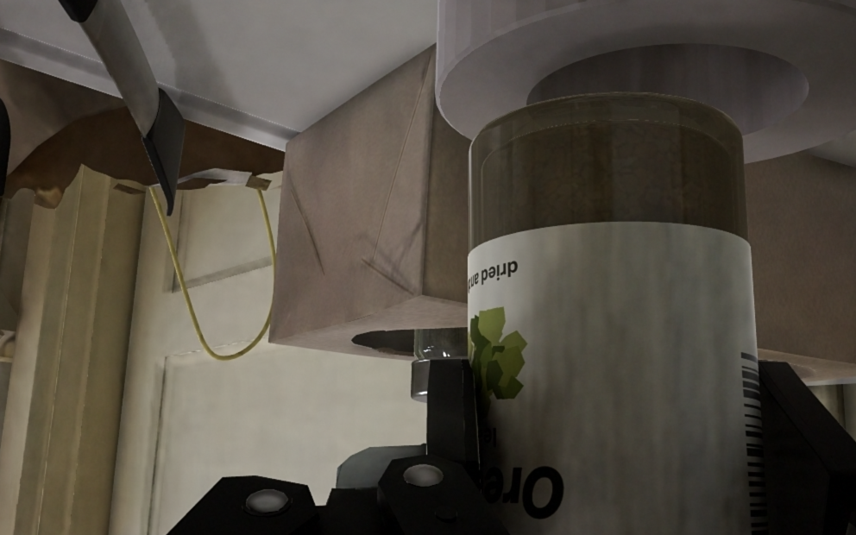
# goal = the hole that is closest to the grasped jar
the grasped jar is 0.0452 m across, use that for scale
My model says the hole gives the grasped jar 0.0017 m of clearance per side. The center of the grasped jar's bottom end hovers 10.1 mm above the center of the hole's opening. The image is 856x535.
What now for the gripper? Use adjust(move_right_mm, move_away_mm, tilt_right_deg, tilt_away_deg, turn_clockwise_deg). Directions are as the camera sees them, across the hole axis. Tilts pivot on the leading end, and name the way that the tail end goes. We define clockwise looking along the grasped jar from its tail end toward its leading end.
adjust(10.4, 10.9, -1, -1, 0)
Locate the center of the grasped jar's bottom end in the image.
(601, 137)
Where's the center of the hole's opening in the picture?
(663, 102)
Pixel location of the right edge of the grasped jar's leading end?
(738, 129)
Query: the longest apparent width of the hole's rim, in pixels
283 px
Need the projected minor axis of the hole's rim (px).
103 px
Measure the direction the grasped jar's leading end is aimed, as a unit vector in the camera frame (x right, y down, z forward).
[0.01, -0.98, 0.21]
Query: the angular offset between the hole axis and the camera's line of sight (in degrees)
68°
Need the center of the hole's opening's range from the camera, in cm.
18.9 cm
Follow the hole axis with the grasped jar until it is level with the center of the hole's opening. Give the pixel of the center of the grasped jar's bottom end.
(601, 81)
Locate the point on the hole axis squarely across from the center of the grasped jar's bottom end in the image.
(664, 156)
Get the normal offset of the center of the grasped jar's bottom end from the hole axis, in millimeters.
15.1 mm
